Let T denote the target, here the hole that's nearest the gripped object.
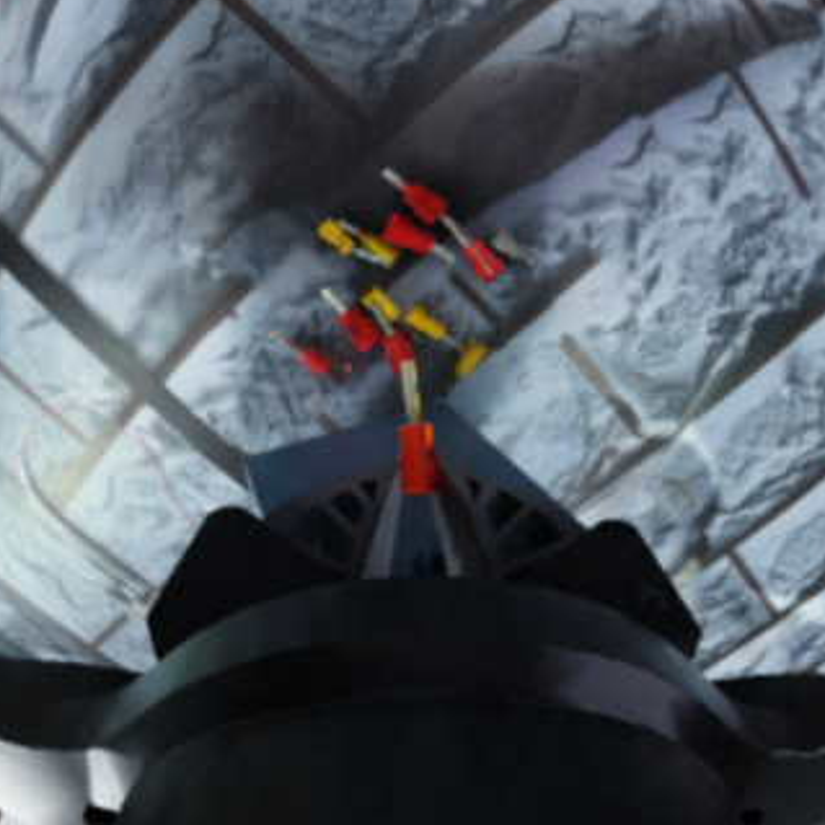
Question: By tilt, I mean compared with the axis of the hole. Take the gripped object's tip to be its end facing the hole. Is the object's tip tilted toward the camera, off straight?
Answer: Yes.
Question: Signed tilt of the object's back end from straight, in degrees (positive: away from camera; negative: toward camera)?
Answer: +24°
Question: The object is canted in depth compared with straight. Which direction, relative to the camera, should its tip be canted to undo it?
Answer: Away from the camera
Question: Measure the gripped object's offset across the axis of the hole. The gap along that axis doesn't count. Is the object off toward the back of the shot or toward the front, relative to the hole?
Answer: Toward the front
